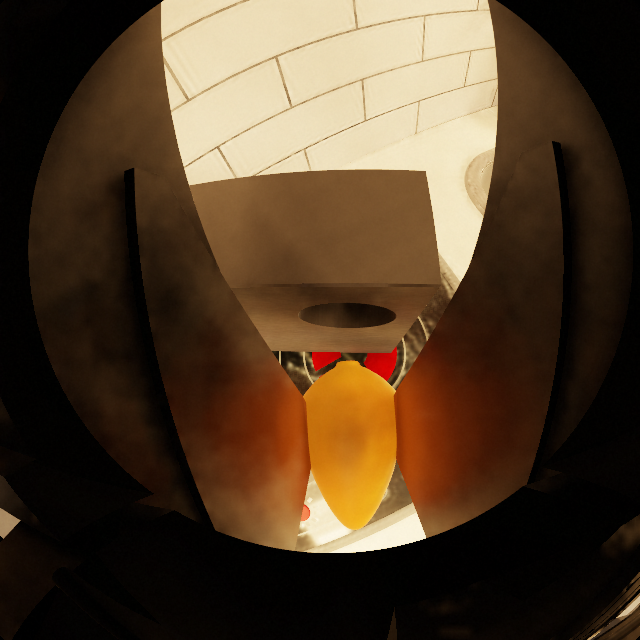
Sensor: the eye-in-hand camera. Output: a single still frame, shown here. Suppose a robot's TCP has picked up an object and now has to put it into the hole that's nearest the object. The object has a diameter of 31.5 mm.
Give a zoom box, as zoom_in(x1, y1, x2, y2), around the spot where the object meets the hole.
zoom_in(190, 220, 530, 560)
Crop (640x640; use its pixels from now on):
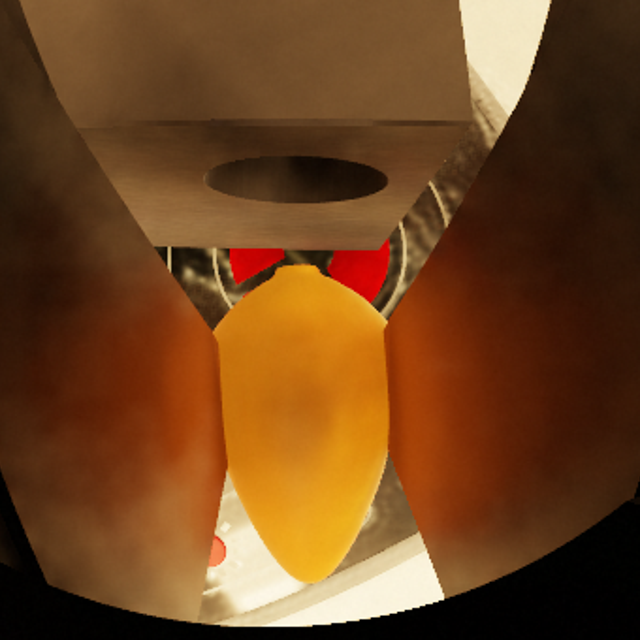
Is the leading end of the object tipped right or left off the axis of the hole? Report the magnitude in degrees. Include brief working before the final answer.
Leading end at [296, 265]
50 mm back along its center line: [312, 546]
If it were straight, that would be at [285, 546]
The difference has a component of 26.8 px right
At about 5.79 px/mm, that's 26.8 / 5.79 = 4.6 mm
Its back end leans asin(4.6 / 50) = 5° that way, so its leading end points left
Answer: Left, 5 deg
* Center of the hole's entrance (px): [295, 183]
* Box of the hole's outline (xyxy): [203, 155, 388, 203]
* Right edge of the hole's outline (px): [387, 184]
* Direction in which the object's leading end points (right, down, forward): [-0.05, -0.97, 0.25]
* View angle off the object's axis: 83 deg
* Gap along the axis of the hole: 14.2 mm
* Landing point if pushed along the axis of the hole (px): [297, 185]
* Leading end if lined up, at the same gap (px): [294, 264]
